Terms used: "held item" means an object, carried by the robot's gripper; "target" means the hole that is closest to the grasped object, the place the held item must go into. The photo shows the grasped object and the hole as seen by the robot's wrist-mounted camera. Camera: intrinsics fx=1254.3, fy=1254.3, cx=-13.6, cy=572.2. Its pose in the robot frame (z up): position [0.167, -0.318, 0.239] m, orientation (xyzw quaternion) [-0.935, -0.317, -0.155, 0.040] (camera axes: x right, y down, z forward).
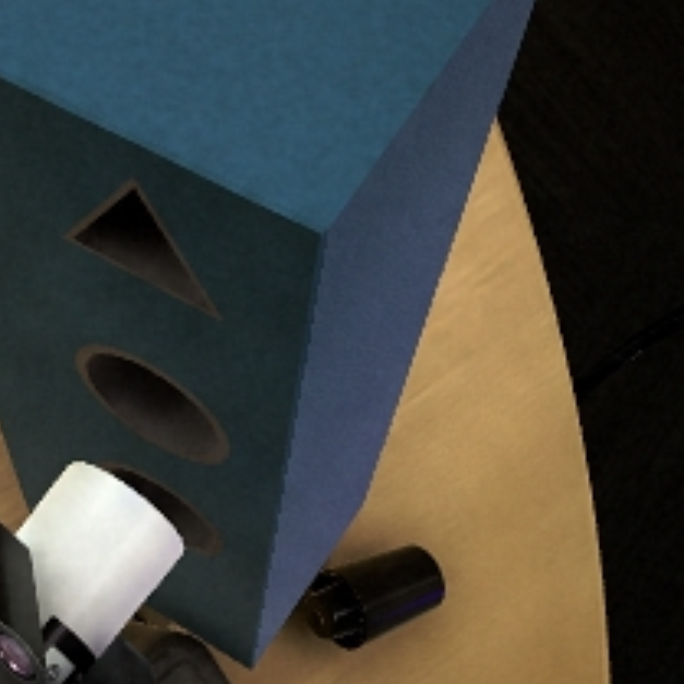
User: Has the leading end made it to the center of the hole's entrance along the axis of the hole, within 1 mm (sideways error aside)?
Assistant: no
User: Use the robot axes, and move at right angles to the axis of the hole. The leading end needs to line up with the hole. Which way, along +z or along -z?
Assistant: +z
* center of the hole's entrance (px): (151, 406)
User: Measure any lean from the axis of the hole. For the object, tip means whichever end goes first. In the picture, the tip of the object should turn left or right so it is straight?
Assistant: left
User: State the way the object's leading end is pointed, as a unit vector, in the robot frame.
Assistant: [0.04, 1.00, 0.05]
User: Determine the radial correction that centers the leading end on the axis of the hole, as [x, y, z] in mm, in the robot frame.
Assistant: [-6.0, 0.0, 2.4]
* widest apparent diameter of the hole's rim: 157 px
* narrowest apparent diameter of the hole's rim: 56 px
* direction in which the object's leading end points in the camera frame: [0.62, -0.77, 0.13]
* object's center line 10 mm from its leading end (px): (79, 567)
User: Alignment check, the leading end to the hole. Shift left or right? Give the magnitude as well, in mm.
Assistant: left, 5 mm
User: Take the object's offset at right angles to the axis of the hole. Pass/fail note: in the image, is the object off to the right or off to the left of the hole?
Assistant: Off to the right
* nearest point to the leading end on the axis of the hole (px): (100, 475)
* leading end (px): (127, 506)
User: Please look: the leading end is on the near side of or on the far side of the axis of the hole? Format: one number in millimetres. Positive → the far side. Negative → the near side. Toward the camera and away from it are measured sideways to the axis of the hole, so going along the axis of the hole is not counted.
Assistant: 4
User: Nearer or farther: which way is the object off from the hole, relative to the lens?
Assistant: Farther
